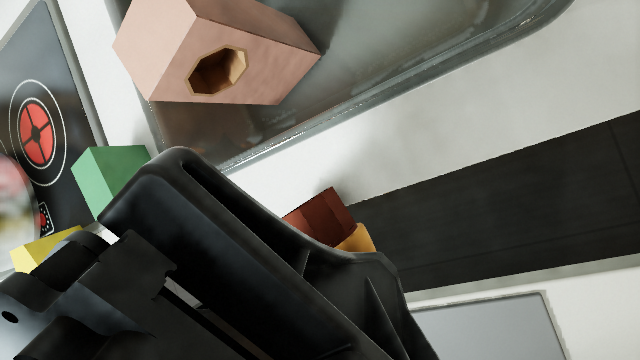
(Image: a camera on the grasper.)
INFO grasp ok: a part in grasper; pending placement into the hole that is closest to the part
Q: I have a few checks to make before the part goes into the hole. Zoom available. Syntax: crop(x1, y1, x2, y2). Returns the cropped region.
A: crop(120, 0, 420, 300)
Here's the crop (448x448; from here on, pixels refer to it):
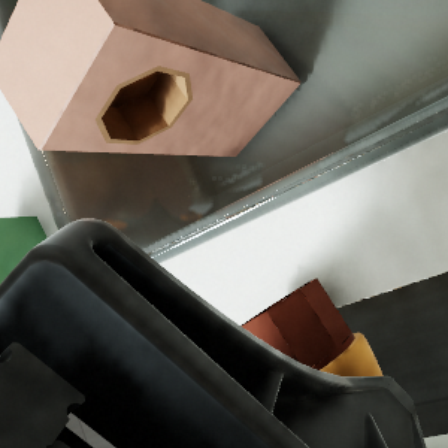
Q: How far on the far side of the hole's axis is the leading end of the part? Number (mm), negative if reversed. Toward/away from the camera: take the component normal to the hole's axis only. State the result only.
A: 0.2
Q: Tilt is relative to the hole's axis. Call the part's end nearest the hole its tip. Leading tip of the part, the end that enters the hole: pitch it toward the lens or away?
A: Away
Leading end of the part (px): x=274, y=302
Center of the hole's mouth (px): x=147, y=108
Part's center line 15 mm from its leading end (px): x=300, y=341
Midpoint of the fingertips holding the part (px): x=353, y=411
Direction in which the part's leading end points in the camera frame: [-0.56, -0.83, 0.02]
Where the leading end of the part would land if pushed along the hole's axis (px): x=143, y=111
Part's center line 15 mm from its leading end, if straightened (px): x=301, y=341
